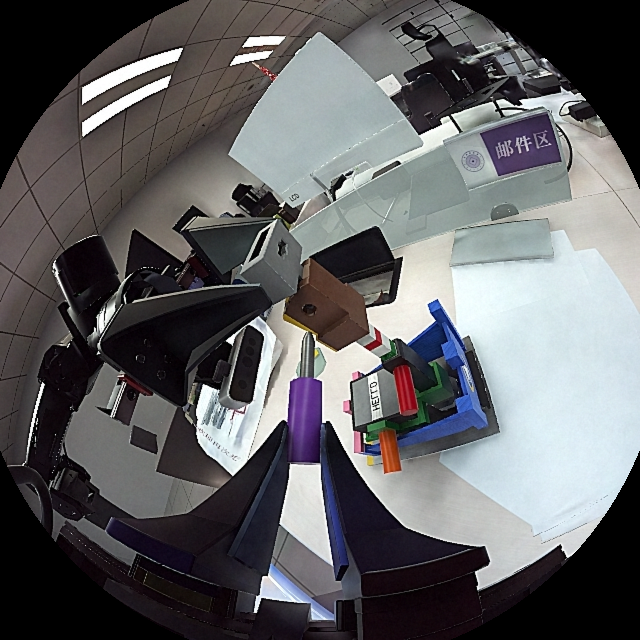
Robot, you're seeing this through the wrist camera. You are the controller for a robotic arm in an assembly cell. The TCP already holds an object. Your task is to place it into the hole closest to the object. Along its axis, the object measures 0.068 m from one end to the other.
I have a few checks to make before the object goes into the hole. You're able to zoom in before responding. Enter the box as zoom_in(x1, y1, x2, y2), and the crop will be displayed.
zoom_in(250, 290, 370, 410)
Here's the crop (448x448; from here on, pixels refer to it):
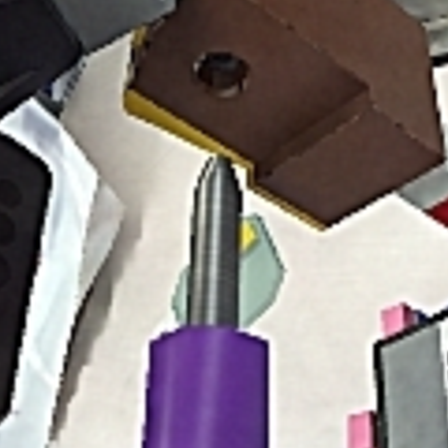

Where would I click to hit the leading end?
[219, 159]

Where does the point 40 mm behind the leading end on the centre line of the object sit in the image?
[208, 423]

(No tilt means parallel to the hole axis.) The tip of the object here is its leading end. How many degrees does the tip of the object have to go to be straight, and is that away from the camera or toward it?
4°, away from the camera

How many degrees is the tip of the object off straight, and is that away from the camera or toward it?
4°, toward the camera

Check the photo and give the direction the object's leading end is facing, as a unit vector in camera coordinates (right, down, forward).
[0.01, -0.78, 0.63]

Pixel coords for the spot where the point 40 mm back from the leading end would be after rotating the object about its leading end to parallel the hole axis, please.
[207, 416]

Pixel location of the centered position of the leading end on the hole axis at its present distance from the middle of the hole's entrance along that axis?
[217, 129]

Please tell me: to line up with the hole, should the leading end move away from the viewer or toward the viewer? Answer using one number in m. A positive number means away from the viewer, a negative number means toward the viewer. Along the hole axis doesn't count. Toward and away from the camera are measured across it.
-0.0067

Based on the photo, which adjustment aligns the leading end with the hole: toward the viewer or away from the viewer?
Toward

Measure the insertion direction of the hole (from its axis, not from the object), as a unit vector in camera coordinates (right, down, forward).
[0.01, -0.74, 0.67]

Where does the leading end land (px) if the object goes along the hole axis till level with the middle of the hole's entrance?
[222, 104]

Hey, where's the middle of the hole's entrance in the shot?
[220, 74]

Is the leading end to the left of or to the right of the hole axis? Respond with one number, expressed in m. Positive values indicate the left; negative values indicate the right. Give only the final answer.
-0.0005
